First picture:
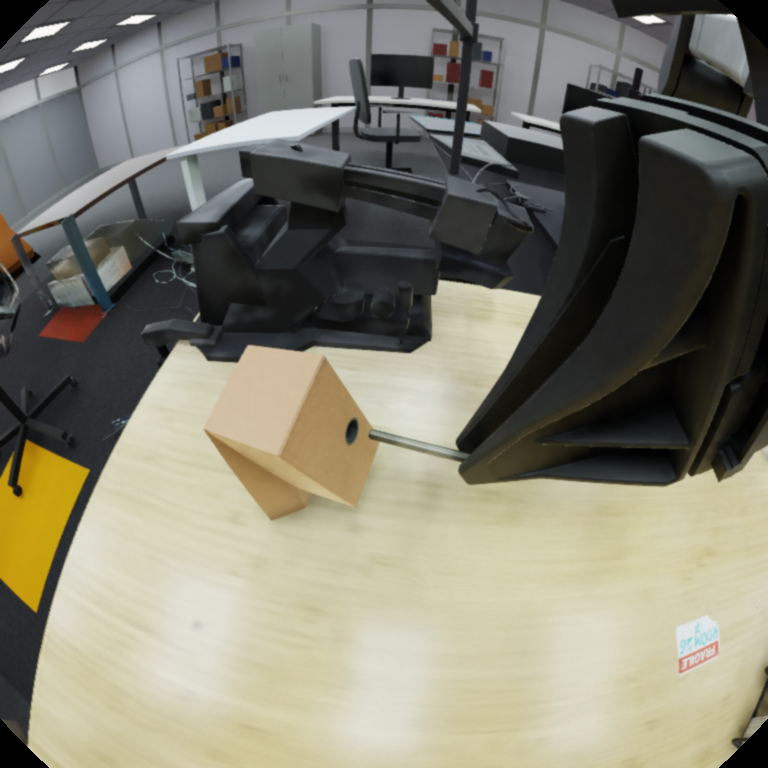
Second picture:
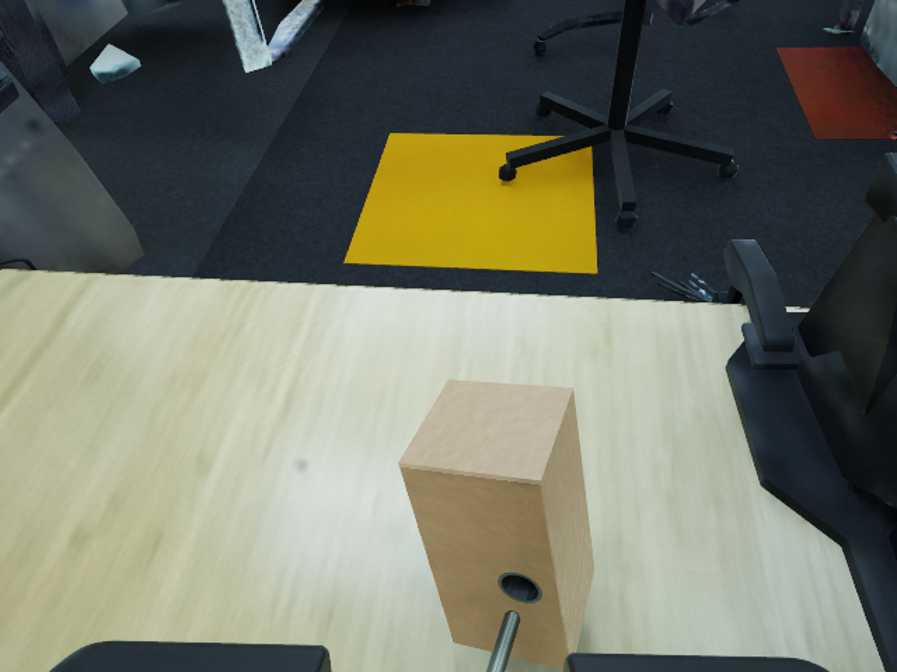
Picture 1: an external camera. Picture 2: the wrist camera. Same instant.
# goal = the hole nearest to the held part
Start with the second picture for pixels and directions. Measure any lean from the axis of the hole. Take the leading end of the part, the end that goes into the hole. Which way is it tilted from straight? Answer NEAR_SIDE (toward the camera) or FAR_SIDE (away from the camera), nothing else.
NEAR_SIDE
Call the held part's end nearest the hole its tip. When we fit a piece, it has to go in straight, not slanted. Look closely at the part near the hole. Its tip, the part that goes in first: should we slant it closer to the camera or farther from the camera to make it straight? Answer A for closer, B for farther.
B
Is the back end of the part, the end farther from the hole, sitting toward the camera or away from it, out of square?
Away from it
